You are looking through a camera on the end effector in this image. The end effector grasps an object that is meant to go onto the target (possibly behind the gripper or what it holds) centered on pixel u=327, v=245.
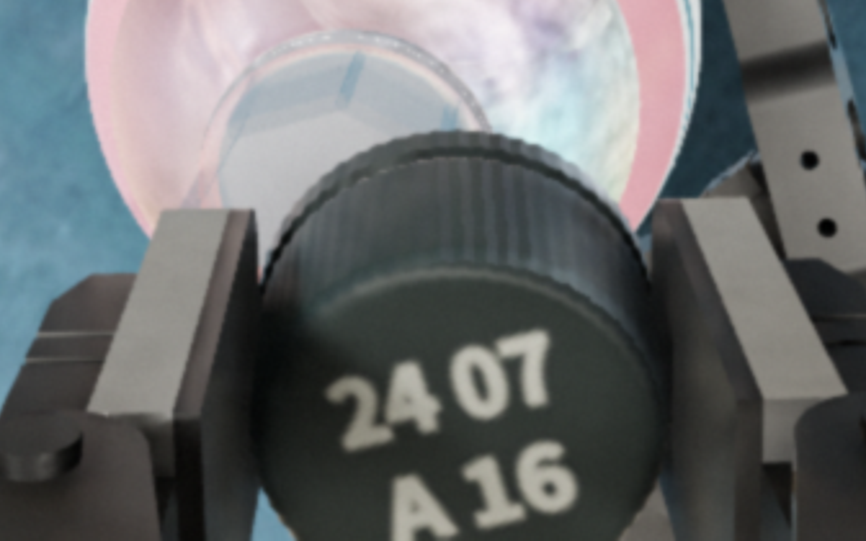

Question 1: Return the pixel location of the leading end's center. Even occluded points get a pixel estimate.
[454, 303]

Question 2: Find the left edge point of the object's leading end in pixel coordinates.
[261, 270]

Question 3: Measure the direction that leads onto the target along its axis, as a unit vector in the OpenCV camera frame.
[0.05, -0.21, 0.98]

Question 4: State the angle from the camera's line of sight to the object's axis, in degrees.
31°

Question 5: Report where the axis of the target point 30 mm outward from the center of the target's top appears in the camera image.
[274, 410]

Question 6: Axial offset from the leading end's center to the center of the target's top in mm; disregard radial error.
5 mm

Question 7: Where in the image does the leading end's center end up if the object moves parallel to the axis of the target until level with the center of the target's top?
[457, 281]

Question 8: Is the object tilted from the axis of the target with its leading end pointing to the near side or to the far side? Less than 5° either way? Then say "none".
near side

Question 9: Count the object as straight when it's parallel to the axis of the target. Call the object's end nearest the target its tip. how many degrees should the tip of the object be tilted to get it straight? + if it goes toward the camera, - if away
-7°

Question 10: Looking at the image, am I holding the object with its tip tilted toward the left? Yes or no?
Yes

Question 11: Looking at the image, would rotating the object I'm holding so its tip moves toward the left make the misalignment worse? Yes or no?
Yes

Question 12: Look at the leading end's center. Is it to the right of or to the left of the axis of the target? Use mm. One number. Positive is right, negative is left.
11

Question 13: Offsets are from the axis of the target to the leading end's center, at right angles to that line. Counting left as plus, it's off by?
-11 mm

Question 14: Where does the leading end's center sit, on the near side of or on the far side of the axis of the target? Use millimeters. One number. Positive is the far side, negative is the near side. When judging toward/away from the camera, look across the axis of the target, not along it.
1

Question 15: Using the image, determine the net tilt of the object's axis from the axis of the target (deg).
10°
